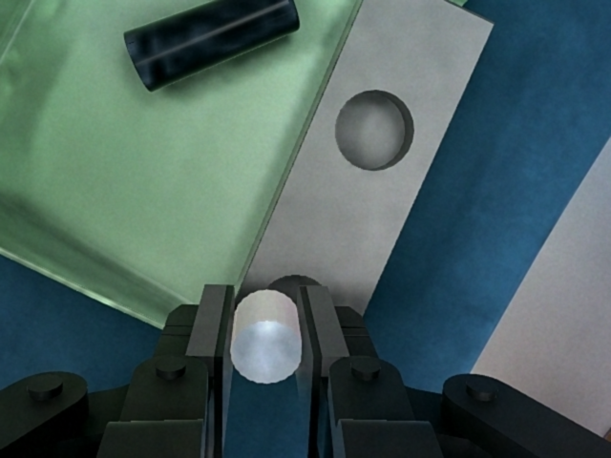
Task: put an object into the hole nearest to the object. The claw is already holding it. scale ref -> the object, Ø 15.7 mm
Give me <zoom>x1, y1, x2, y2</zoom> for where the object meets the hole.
<zoom>170, 230, 380, 440</zoom>
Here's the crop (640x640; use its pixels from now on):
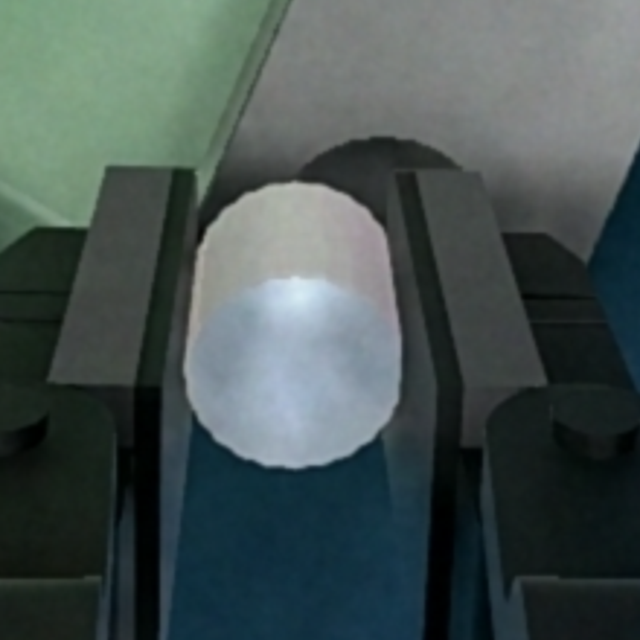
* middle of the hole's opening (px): (381, 252)
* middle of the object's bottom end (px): (295, 272)
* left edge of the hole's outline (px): (262, 265)
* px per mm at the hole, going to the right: 12.2
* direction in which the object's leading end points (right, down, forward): [-0.06, -0.31, 0.95]
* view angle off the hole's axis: 16°
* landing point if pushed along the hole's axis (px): (295, 252)
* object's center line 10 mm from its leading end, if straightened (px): (296, 311)
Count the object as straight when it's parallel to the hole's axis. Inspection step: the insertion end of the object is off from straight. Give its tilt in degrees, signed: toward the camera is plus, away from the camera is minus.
10°
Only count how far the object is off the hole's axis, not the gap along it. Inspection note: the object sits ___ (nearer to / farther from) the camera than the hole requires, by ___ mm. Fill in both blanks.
Nearer to, 0.7 mm
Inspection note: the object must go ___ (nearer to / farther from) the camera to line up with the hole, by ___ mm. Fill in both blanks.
Farther from, 0.7 mm
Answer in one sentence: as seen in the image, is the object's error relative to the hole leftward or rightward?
Its error is leftward.
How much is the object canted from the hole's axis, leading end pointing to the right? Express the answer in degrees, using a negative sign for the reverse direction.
1
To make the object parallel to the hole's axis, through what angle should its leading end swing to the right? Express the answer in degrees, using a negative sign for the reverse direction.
-1
